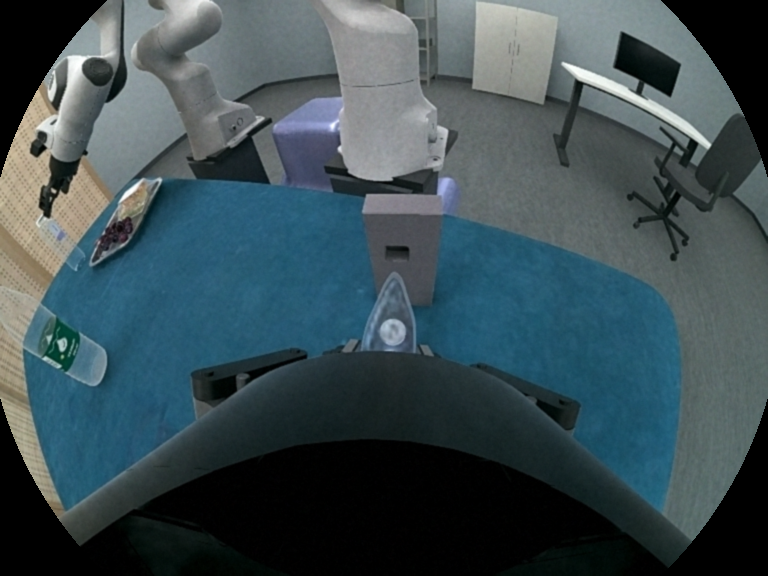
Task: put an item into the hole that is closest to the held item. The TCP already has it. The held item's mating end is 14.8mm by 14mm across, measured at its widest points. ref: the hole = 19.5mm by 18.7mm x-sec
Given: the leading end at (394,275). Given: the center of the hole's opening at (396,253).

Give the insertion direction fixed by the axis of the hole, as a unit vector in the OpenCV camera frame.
[0.10, -0.84, 0.54]

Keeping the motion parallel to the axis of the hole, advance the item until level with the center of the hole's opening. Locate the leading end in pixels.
(396,253)

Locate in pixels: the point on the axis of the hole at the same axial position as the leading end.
(394,275)

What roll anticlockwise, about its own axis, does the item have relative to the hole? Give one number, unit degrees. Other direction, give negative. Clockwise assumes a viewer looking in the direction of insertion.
-6

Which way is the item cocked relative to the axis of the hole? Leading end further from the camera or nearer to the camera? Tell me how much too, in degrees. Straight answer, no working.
5° nearer

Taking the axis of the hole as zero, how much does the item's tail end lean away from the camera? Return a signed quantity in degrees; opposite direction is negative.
5
